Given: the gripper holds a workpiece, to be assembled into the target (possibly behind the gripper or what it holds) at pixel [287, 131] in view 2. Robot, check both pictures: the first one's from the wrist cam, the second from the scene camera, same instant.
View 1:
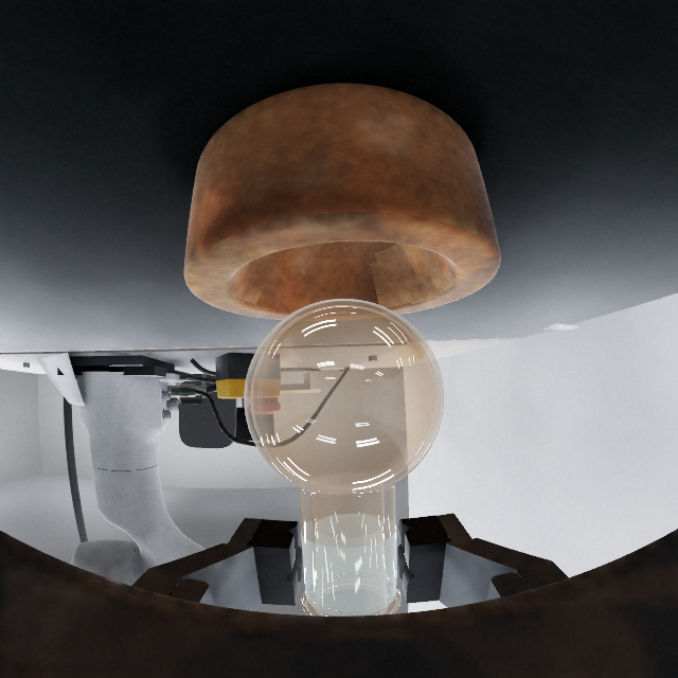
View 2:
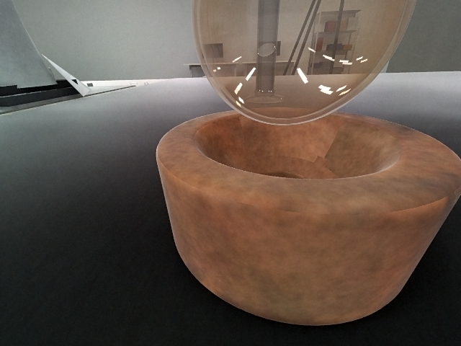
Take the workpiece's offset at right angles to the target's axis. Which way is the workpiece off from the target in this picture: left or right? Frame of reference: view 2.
left

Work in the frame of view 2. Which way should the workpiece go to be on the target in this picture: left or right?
right

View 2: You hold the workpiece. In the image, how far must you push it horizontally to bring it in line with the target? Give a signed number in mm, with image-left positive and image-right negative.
-2.6 mm
